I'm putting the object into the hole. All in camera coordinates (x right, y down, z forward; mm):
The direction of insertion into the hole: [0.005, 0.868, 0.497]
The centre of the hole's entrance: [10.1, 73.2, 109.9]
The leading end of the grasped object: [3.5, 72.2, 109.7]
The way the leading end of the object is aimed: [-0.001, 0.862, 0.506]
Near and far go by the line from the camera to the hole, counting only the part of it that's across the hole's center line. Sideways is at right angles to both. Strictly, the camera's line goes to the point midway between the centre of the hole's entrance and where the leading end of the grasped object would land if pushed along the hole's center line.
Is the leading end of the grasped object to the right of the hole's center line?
No
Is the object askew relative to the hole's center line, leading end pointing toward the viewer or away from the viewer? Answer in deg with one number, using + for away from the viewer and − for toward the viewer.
0.6
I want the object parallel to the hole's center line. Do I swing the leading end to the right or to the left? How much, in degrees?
0.4° right
